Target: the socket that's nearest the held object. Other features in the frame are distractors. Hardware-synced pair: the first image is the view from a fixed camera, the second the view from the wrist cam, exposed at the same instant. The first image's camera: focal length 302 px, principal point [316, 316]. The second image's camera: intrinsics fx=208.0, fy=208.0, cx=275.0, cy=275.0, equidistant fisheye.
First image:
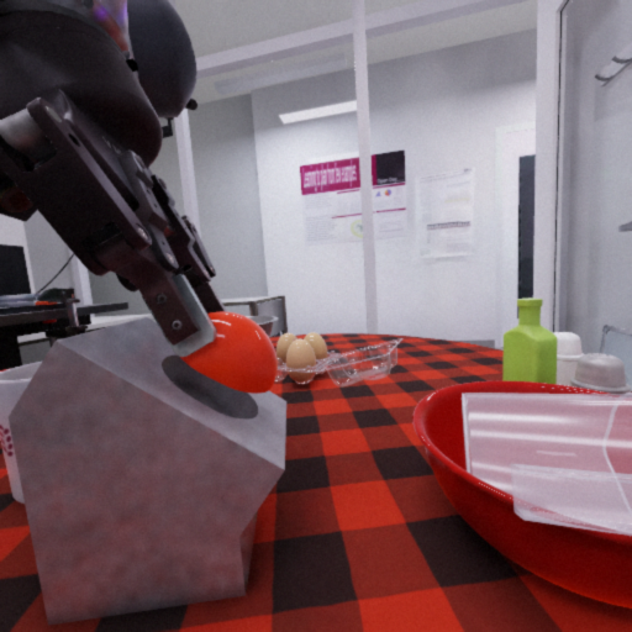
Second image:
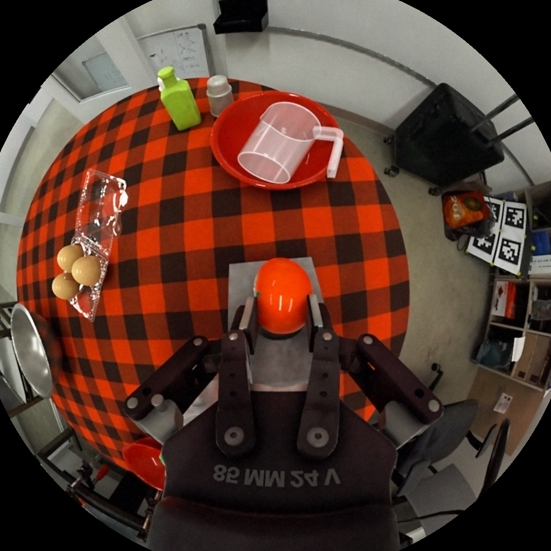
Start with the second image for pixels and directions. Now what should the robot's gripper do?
Tilt the held object's tail end 7° left and 3° to the far side, pivoting on its leading end. Move the held object 2.0 mm left and 1.2 mm to the far side. Then slide it straight in.
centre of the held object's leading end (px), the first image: [224, 363]
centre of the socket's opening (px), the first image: [212, 386]
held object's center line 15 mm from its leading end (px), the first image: [236, 342]
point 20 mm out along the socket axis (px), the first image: [231, 358]
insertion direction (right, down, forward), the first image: [-0.56, 0.83, 0.05]
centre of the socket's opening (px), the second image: [279, 305]
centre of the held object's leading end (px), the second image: [282, 296]
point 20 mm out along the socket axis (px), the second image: [279, 292]
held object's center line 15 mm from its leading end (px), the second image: [285, 286]
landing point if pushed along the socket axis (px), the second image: [281, 306]
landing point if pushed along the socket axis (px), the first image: [209, 386]
